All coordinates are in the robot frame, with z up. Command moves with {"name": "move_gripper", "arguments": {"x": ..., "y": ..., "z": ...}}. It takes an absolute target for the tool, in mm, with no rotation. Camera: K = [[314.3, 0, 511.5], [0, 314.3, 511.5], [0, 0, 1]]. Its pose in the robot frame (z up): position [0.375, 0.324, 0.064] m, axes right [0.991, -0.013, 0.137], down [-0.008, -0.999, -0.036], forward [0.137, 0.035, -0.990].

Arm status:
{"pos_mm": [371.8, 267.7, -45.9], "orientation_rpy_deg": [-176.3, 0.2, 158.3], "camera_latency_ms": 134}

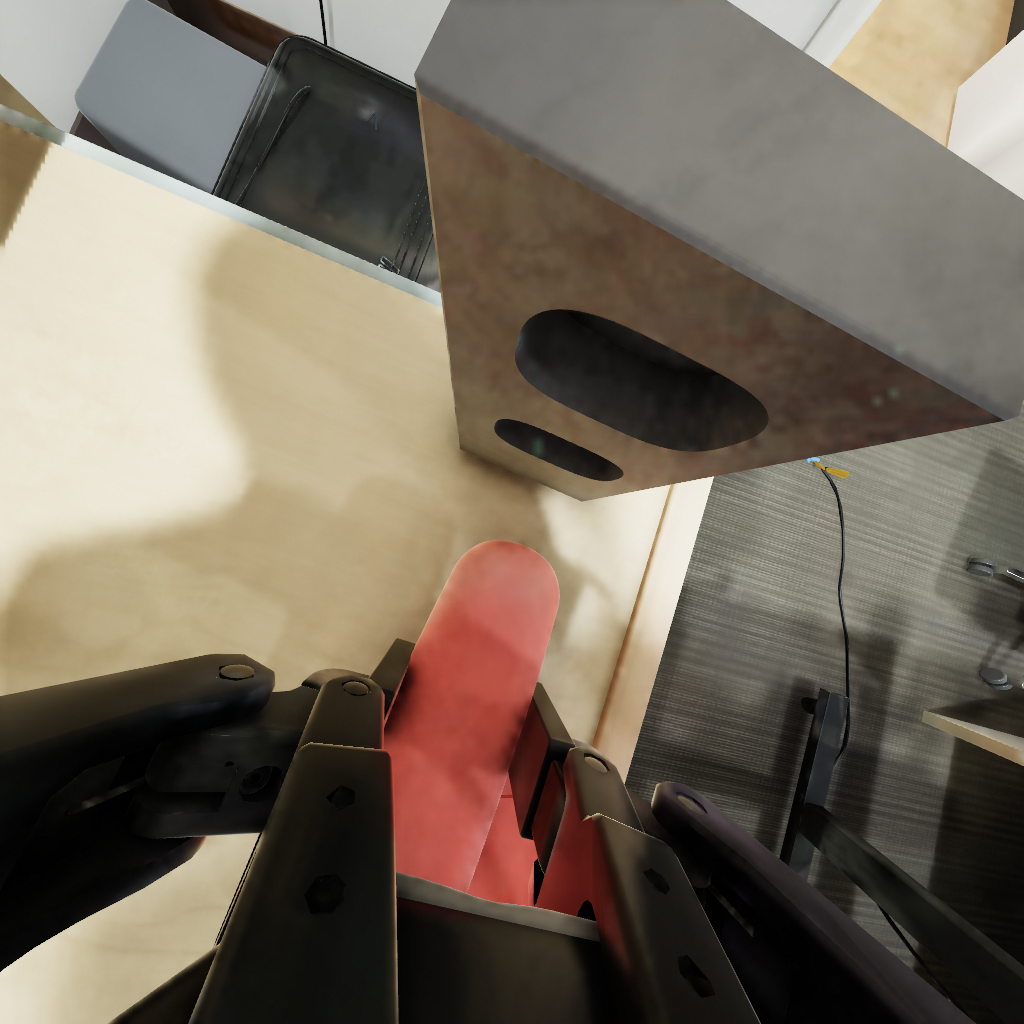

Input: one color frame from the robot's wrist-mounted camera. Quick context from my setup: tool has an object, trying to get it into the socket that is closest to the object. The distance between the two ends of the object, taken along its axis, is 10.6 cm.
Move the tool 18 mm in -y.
{"name": "move_gripper", "arguments": {"x": 371.8, "y": 249.7, "z": -45.9}}
